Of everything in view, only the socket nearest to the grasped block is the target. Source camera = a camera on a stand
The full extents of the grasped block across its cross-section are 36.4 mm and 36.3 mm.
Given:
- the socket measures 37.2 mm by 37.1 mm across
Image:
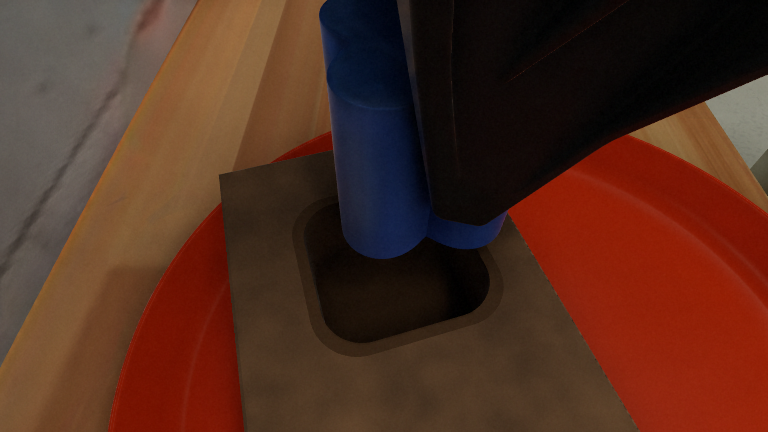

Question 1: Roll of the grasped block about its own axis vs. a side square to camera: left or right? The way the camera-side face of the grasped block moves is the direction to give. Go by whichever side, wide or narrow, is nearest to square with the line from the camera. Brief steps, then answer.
Across its leading end, its midline runs from (338, 198) to (489, 182)
Square to the camera, that would run from (339, 183) to (492, 197)
So it's rolled about 15° right
Final answer: right

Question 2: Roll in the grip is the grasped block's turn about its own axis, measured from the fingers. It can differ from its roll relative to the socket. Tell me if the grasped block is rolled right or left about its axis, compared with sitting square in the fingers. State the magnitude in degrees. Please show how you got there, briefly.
Across its leading end, its midline runs from (338, 198) to (489, 182)
Square in the fingers, that would run from (339, 203) to (486, 177)
So it's rolled about 6° left
Final answer: 6° left

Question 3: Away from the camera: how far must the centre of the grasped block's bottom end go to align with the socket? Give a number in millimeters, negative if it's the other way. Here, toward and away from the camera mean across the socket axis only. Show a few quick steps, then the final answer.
Leading end at (414, 190), socket at (392, 254)
Gap along the axis ≈ 5.4 mm
Pushed straight in, it lands at (414, 204)
Its miss has a component of 50.0 px away from the camera
Scale that way ≈ 3.41 px/mm
Offset = 50.0 / 3.41 = 14.7 mm
Final answer: -14.7

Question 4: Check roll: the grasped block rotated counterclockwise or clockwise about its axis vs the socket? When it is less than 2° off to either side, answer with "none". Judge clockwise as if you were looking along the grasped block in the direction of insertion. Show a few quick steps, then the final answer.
Across its leading end, its midline runs from (338, 198) to (489, 182)
Matched to the socket, that would run from (339, 206) to (485, 174)
So it's rolled about 9° clockwise
Final answer: clockwise

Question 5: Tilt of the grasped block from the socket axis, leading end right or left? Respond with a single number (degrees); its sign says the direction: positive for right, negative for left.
-2

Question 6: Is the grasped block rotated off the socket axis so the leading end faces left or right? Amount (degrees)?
2° left

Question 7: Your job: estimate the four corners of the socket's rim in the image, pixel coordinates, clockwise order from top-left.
(297, 212), (440, 178), (504, 303), (330, 354)

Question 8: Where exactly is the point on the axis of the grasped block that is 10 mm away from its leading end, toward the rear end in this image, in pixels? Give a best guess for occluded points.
(417, 160)

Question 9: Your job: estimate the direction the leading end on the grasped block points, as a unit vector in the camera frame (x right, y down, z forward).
[-0.01, 0.61, 0.79]

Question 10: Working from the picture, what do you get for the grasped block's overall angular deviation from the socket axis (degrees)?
2
